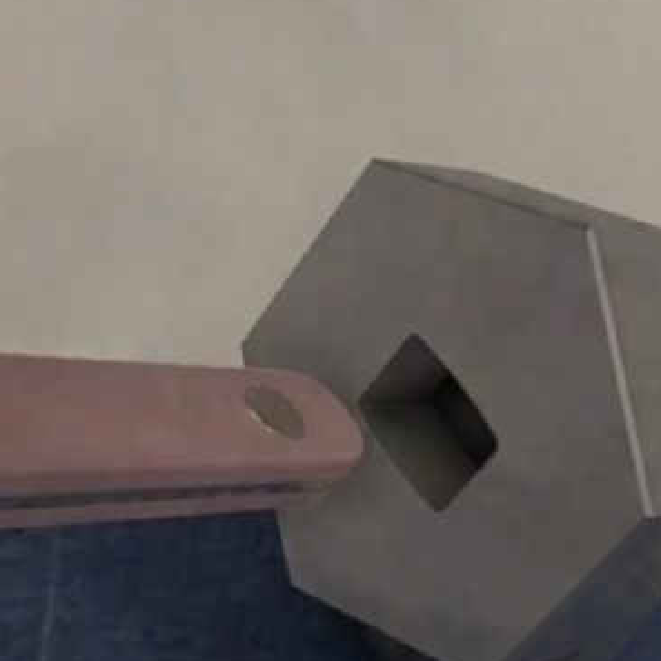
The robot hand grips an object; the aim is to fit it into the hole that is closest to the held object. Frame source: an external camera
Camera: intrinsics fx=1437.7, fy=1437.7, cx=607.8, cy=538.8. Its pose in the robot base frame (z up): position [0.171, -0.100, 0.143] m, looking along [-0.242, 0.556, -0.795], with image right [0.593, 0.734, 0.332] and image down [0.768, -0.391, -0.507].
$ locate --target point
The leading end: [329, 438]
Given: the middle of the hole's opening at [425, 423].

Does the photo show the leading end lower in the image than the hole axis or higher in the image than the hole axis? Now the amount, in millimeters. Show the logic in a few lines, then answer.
Leading end at [329, 438], hole at [425, 423]
Gap along the axis ≈ 14.1 mm
Pushed straight in, it lands at [421, 427]
Its miss has a component of 3.1 px down in the image
Scale that way ≈ 9.53 px/mm
Offset = 3.1 / 9.53 = 0.3 mm
Final answer: lower, 0.3 mm

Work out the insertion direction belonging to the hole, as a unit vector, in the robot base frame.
[0.00, 0.91, -0.42]

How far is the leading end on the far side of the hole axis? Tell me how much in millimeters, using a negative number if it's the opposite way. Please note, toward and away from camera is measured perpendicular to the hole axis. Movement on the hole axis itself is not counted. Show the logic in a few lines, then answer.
Leading end at [329, 438], hole at [425, 423]
Gap along the axis ≈ 14.1 mm
Pushed straight in, it lands at [421, 427]
Its miss has a component of 5.0 px farther from the camera
Scale that way ≈ 7.41 px/mm
Offset = 5.0 / 7.41 = 0.7 mm
Final answer: 0.7

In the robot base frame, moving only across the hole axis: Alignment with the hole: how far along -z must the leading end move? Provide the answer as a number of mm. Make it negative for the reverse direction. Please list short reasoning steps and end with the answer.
Move down in the image ≈ -0.3 mm, along [0.80, -0.25, -0.54]
Move farther from the camera ≈ -0.7 mm, along [-0.59, -0.34, -0.73]
z: -0.3 × -0.54 + -0.7 × -0.73 = 0.7 mm
Final answer: -0.7

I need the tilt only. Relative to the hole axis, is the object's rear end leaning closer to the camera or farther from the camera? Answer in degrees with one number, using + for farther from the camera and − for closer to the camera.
-5

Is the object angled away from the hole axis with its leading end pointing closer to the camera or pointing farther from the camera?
farther

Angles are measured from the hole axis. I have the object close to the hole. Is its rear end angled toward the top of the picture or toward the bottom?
Top

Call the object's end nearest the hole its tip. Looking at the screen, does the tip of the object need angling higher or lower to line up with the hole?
Higher

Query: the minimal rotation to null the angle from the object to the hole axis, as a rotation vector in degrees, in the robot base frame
[7, 0, 0]

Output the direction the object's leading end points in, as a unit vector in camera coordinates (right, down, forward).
[0.45, -0.07, 0.89]
